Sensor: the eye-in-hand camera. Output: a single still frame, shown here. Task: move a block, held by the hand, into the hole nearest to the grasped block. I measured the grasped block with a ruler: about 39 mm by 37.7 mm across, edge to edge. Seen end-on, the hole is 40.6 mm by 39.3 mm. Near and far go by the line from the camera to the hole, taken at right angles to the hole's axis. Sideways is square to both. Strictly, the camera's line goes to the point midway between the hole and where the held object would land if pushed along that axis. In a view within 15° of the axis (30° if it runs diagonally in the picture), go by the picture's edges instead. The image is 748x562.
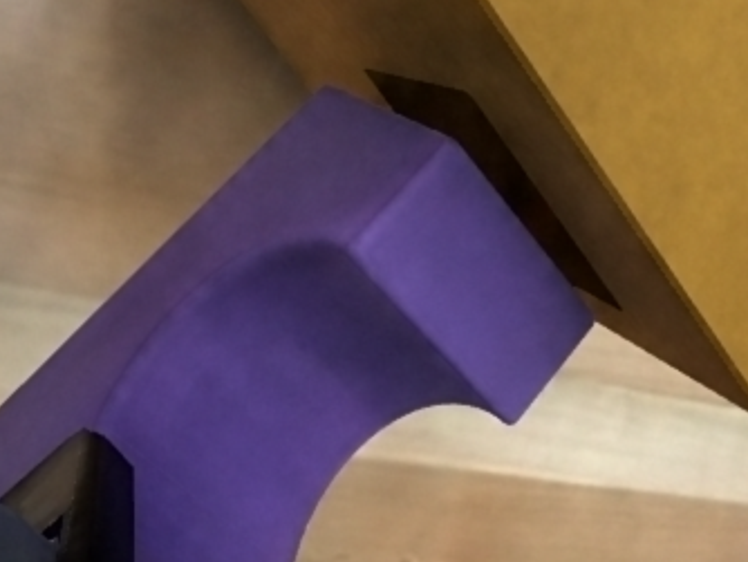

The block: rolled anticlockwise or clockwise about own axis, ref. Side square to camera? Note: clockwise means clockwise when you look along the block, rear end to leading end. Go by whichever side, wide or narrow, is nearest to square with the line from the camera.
Clockwise

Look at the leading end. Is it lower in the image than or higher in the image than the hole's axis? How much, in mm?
1.1 mm higher

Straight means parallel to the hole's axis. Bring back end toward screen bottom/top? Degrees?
Toward screen top, 5°

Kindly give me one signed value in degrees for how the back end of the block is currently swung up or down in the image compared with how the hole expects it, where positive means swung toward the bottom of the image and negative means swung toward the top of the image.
+5°

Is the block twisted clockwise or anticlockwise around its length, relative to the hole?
Clockwise

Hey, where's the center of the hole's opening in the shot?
(479, 177)

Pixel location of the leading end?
(454, 191)

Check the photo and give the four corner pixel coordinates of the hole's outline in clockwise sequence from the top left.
(361, 67), (468, 91), (625, 313), (487, 237)

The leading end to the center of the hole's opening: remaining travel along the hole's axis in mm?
5.0 mm
